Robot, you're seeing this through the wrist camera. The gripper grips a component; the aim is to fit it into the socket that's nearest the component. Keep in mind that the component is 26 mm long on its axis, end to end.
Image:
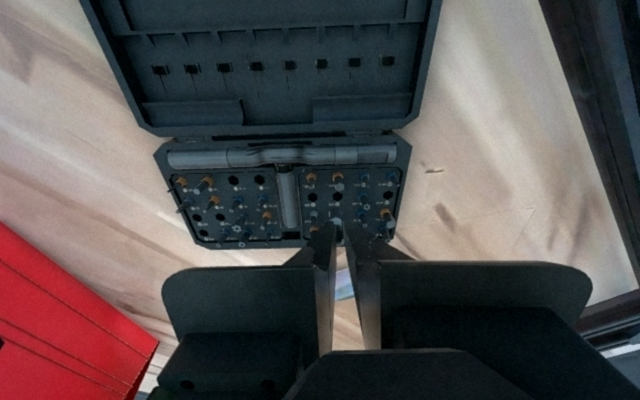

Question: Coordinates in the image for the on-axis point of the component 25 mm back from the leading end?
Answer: [338, 242]
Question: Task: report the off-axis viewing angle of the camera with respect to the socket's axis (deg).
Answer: 30°
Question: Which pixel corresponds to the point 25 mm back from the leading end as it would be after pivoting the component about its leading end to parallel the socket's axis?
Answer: [337, 239]
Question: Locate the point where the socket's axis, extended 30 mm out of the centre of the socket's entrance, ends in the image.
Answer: [341, 222]
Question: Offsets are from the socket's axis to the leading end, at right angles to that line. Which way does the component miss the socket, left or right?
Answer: left
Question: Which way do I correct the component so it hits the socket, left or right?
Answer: right
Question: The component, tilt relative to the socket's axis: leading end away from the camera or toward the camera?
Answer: toward
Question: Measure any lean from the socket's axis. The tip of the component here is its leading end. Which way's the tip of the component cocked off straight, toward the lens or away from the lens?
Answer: Toward
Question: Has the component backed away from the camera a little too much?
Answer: No
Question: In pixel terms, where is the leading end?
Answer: [334, 211]
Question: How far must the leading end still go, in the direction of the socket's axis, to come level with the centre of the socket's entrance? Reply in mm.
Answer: 24.6 mm
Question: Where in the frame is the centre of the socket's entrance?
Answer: [337, 196]
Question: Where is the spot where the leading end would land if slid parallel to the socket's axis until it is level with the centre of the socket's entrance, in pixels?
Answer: [332, 191]
